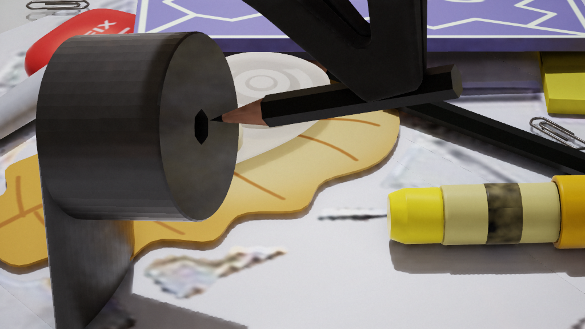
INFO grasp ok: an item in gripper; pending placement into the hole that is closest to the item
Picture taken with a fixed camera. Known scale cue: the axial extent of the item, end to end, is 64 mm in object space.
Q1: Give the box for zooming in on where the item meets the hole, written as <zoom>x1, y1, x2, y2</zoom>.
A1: <zoom>160, 20, 310, 170</zoom>
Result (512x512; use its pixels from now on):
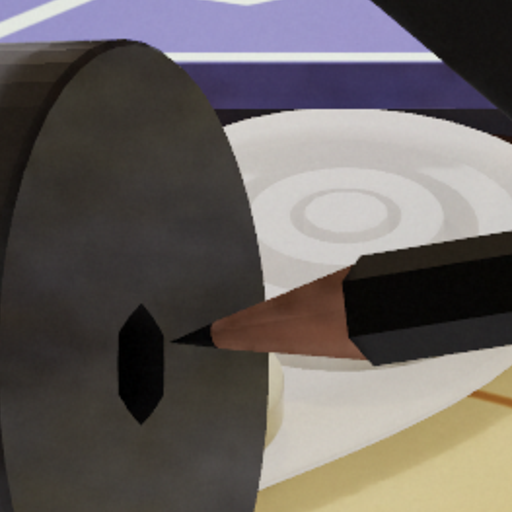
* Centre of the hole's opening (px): (141, 364)
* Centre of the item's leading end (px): (168, 342)
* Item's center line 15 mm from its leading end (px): (354, 313)
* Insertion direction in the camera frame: [-0.93, -0.01, 0.37]
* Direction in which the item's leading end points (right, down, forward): [-0.90, 0.13, 0.43]
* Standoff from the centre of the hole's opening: 3 mm
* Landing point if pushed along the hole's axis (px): (135, 342)
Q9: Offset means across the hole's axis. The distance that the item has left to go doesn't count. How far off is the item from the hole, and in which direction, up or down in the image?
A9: 2 mm up
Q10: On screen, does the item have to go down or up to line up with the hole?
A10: Down
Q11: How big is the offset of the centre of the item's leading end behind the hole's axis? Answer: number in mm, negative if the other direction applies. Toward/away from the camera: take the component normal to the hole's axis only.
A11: -1
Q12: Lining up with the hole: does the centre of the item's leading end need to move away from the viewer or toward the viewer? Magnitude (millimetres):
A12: 1 mm away
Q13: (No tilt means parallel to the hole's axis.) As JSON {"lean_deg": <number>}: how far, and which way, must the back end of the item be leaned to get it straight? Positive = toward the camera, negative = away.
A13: {"lean_deg": -4}
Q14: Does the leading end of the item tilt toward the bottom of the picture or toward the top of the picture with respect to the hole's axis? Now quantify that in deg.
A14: 8° down
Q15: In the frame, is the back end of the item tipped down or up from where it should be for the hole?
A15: up
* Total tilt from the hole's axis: 9°
